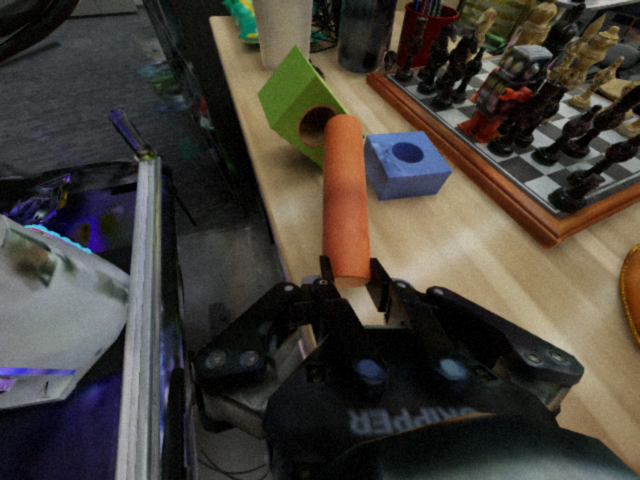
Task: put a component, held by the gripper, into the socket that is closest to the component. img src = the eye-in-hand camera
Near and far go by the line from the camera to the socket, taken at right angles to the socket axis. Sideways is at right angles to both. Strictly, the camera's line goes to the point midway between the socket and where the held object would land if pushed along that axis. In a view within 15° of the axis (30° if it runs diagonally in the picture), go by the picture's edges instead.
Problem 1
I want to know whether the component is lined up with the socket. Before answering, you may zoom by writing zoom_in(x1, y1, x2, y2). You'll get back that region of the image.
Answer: zoom_in(260, 20, 480, 240)
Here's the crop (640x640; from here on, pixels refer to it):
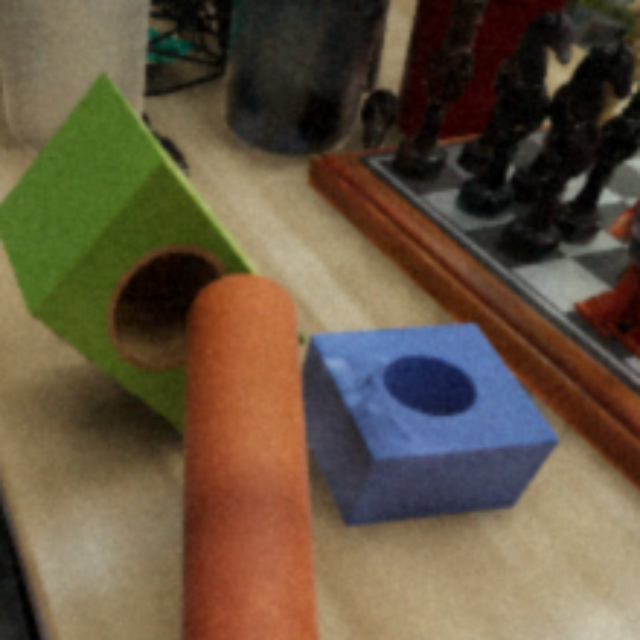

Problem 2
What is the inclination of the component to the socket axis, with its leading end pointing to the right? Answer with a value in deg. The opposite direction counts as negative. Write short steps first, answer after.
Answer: Leading end at (241, 321)
50 mm back along its center line: (244, 441)
If it were straight, that would be at (303, 418)
The difference has a component of 62.8 px to the left
At about 3.44 px/mm, that's 62.8 / 3.44 = 18.3 mm
Its rear end leans asin(18.3 / 50) = 21° that way, so its leading end points to the right
Answer: 21

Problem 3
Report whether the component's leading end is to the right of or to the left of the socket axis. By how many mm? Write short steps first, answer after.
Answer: Leading end at (241, 321), socket at (170, 312)
Gap along the axis ≈ 16.5 mm
Pushed straight in, it lands at (223, 294)
Its miss has a component of 55.0 px to the right
Scale that way ≈ 3.02 px/mm
Offset = 55.0 / 3.02 = 18.2 mm
Answer: Right, 18.2 mm

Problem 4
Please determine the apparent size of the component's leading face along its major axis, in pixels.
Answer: 111 px

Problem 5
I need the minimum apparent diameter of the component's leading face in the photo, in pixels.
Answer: 91 px

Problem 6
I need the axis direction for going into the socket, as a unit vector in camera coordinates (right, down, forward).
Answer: [-0.32, -0.81, 0.49]

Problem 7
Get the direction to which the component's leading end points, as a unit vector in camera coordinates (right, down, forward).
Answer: [0.02, -0.92, 0.39]

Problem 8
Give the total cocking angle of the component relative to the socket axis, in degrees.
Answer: 22°
